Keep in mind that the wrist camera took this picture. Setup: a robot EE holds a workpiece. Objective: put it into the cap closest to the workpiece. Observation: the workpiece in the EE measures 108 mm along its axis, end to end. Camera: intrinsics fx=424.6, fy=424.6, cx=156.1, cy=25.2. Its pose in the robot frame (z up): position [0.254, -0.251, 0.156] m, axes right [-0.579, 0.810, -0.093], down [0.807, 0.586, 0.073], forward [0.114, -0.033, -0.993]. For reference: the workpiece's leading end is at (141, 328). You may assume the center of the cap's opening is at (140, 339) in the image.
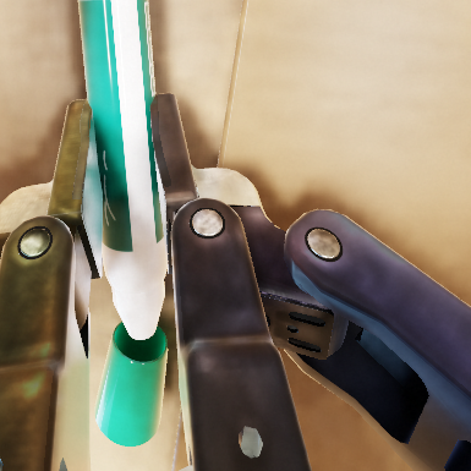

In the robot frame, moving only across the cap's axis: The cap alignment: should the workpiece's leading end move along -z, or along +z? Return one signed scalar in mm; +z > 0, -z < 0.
-1.7

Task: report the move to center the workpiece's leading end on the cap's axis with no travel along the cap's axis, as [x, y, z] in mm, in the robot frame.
[0.0, 0.0, -1.7]

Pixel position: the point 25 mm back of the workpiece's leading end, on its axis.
(134, 243)

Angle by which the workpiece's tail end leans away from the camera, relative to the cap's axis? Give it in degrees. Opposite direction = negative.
-2

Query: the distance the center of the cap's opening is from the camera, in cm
15.0 cm

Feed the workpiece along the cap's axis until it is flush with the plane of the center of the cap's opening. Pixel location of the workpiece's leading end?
(139, 343)

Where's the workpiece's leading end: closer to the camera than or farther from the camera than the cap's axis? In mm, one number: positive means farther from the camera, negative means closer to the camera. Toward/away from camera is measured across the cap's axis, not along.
-1.7

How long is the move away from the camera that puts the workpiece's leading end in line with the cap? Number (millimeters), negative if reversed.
+1.7

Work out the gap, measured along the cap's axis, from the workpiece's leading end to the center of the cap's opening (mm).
4.8

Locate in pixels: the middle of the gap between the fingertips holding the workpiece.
(124, 124)

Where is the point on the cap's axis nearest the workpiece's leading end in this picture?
(142, 323)

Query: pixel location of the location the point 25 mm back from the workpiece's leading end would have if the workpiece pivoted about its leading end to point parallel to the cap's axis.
(156, 243)

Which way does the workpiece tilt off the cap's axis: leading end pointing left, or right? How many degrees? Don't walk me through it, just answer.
14° right

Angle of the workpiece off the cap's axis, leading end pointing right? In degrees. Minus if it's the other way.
+14

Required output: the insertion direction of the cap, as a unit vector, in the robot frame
[0.90, 0.44, 0.00]

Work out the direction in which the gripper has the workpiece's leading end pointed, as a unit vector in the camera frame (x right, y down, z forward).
[0.08, 0.99, 0.10]

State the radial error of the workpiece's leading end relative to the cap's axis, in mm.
1.7

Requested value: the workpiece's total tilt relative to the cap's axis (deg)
14
